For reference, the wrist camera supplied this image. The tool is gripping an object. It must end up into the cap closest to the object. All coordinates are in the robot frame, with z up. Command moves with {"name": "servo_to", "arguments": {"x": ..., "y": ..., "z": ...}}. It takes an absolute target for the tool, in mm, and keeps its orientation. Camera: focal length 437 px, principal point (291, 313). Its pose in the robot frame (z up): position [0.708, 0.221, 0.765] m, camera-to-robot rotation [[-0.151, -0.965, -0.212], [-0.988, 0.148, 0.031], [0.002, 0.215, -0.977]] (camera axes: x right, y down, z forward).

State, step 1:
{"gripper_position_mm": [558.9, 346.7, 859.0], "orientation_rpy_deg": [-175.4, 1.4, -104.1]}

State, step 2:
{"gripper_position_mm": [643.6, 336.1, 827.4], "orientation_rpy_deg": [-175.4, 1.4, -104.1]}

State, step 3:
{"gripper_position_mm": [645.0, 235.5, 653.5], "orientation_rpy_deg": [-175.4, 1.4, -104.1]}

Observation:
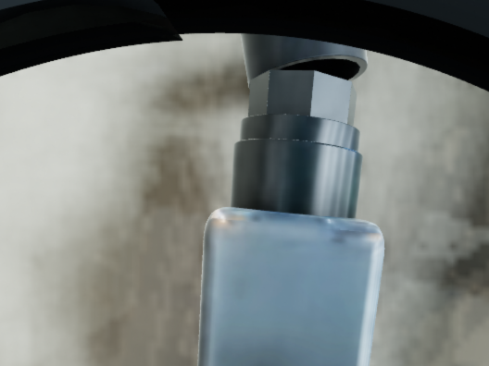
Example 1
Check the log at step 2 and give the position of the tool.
[643.6, 336.1, 827.4]
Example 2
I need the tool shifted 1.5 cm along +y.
{"name": "servo_to", "arguments": {"x": 645.0, "y": 250.5, "z": 653.5}}
